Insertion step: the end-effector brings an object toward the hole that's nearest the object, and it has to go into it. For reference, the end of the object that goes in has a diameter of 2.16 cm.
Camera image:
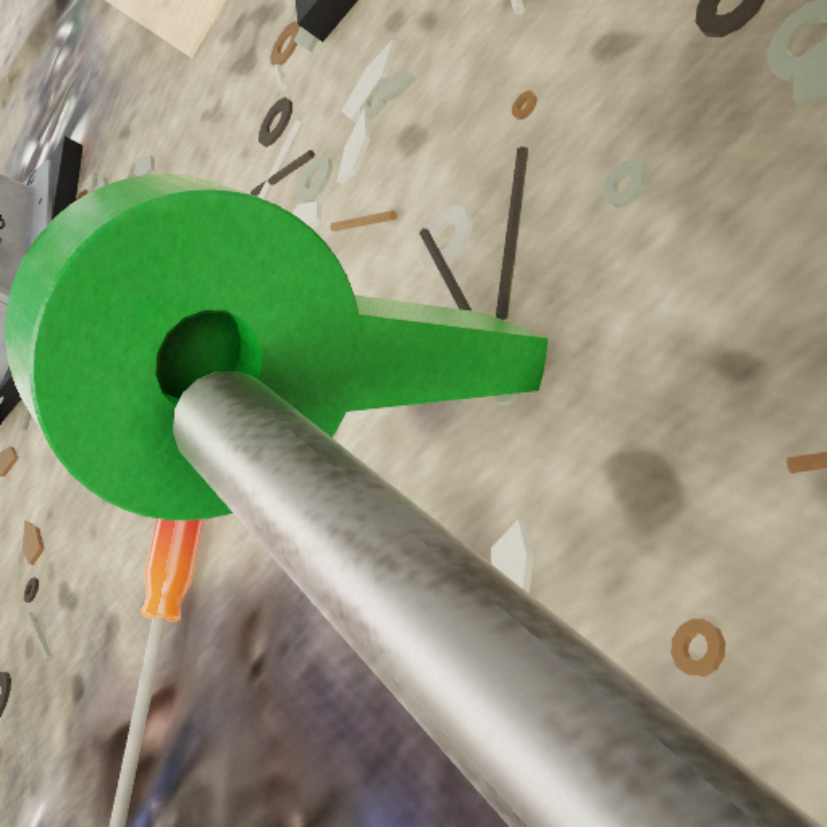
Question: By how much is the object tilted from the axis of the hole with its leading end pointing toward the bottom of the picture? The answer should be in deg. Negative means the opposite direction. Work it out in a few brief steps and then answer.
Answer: Leading end at [220, 417]
50 mm back along its center line: [323, 514]
If it were straight, that would be at [320, 509]
The difference has a component of 5.4 px toward the bottom of the picture
At about 5.38 px/mm, that's 5.4 / 5.38 = 1.0 mm
Its tail end leans asin(1.0 / 50) = 1° that way, so its leading end points toward the top of the picture
=> -1
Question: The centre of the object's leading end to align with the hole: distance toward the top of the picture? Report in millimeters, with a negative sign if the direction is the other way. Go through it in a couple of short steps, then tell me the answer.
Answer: Leading end at [220, 417], hole at [210, 363]
Gap along the axis ≈ 5.8 mm
Pushed straight in, it lands at [211, 408]
Its miss has a component of 44.4 px toward the bottom of the picture
Scale that way ≈ 4.48 px/mm
Offset = 44.4 / 4.48 = 9.9 mm
=> 9.9
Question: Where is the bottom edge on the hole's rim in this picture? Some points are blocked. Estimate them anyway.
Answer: [214, 415]
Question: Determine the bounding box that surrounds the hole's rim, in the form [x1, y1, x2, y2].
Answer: [156, 310, 261, 415]
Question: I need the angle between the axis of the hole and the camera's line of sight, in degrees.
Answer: 25
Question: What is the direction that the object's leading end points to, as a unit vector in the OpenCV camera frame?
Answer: [-0.50, -0.32, 0.80]
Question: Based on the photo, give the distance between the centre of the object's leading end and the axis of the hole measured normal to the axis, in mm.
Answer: 9.9
